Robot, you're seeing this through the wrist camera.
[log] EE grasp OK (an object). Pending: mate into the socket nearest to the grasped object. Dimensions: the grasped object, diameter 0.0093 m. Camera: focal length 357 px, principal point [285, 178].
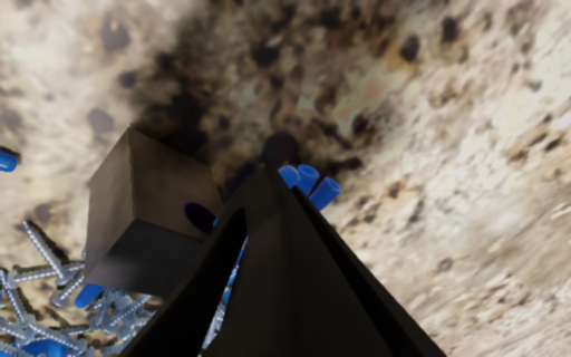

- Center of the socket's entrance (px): [202, 218]
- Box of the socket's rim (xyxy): [184, 203, 219, 234]
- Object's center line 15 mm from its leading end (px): [261, 200]
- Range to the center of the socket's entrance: 11.1 cm
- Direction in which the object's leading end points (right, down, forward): [-0.71, 0.63, 0.30]
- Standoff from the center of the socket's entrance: 3 mm
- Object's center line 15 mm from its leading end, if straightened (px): [258, 196]
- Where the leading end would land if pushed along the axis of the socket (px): [219, 239]

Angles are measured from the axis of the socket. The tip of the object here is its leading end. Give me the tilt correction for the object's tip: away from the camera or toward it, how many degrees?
Toward the camera, 3°

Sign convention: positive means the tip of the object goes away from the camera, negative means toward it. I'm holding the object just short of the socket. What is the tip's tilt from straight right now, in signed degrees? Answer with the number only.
3

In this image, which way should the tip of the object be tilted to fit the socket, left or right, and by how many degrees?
Right, 5 degrees

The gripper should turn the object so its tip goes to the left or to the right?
So the tip goes to the right.

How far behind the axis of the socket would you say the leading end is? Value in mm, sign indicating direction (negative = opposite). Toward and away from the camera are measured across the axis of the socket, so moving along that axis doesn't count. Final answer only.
-3

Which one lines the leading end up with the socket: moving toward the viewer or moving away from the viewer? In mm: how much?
3 mm away

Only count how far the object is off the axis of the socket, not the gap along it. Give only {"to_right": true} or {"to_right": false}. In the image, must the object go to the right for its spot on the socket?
{"to_right": false}

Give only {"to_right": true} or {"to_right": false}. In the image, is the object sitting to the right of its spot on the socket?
{"to_right": true}
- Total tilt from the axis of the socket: 6 degrees
